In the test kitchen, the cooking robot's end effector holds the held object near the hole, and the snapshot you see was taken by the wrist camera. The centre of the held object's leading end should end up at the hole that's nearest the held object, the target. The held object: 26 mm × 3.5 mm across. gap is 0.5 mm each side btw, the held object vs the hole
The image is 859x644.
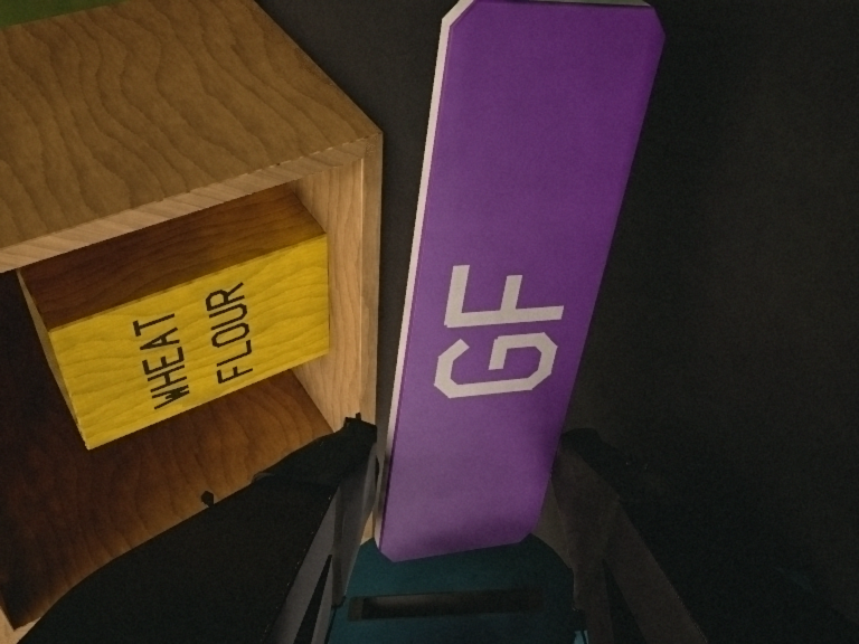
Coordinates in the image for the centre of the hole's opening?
(444, 604)

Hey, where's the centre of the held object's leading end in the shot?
(454, 545)

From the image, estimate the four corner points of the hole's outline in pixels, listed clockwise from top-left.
(363, 597), (527, 589), (529, 610), (360, 619)

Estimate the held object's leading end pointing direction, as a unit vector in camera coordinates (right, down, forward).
[-0.13, 0.83, 0.54]

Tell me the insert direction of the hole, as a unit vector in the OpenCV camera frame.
[0.11, 0.86, 0.50]

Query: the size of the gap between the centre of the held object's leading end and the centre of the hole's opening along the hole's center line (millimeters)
11.6 mm

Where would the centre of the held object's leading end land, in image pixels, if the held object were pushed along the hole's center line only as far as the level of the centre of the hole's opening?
(461, 597)

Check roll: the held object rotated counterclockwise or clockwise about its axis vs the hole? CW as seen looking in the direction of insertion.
Counterclockwise

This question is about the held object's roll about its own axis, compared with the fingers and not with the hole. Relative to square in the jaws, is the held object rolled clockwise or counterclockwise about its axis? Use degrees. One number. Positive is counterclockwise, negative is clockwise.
21

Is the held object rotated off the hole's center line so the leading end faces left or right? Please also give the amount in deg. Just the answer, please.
Left, 13°

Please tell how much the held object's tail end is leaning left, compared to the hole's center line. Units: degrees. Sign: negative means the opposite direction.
-13

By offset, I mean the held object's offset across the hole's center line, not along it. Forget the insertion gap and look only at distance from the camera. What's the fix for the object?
Move it toward the camera.

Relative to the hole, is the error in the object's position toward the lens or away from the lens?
Away from the lens

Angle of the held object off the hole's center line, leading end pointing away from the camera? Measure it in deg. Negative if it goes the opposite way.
4

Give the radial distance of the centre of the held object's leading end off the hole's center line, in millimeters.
3.0 mm
